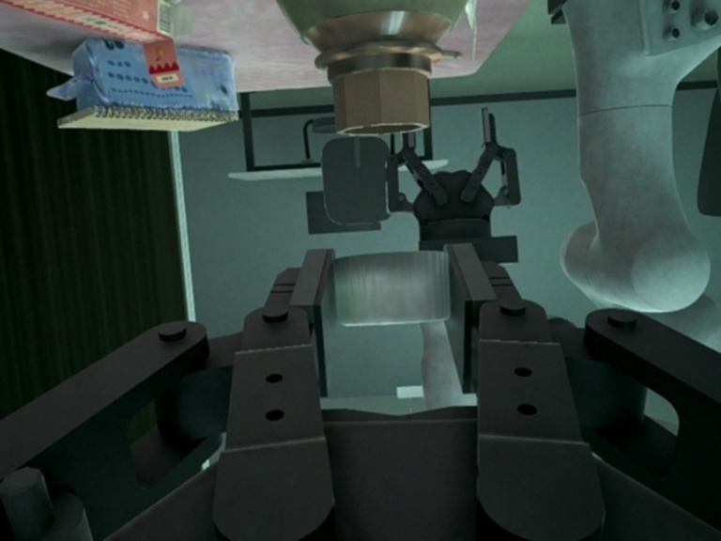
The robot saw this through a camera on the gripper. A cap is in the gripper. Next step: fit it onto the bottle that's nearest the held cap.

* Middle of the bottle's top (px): [382, 129]
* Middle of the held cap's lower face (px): [390, 256]
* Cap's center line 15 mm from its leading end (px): [394, 316]
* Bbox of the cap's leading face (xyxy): [333, 250, 448, 261]
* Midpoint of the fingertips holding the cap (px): [390, 291]
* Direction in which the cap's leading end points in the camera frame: [-0.05, -1.00, 0.06]
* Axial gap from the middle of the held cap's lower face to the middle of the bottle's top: 31.7 mm
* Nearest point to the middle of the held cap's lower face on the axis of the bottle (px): [389, 254]
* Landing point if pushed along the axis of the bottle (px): [383, 127]
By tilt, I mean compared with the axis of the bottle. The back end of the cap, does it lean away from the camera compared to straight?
No
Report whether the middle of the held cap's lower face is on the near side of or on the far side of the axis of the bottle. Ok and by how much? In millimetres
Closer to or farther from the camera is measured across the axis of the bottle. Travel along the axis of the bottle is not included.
Hard to tell from this view: somewhere between 10.0 mm to the near side and 0.0 mm. A closer look or another angle would help.
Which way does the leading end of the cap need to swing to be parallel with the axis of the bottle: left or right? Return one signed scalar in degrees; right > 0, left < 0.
0
